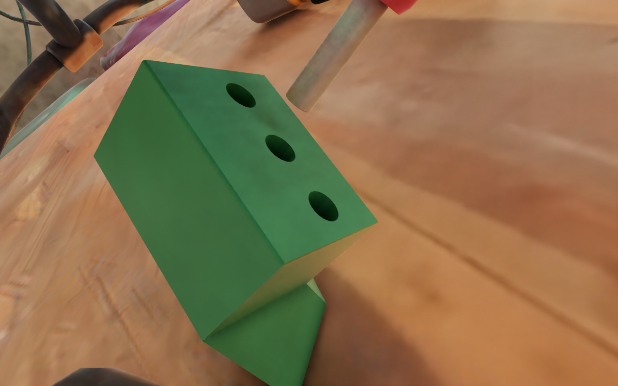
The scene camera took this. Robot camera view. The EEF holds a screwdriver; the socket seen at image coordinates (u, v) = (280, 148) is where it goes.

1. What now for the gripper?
Tilt the screwdriver's tail end 3 degrees right and 7 degrees toward the camera, pivoting on its leading end. Shift the screwdriver 3.9 mm right and 6.7 mm toward the camera. Then guide it straight in.
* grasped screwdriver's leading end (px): (297, 103)
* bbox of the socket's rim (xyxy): [265, 134, 295, 161]
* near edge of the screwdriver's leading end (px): (294, 106)
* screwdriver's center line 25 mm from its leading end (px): (358, 19)
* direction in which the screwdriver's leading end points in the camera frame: [-0.58, 0.70, 0.41]
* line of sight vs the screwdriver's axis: 74 degrees
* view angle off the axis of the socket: 61 degrees
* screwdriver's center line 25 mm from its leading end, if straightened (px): (361, 23)
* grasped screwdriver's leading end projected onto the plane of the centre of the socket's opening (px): (276, 129)
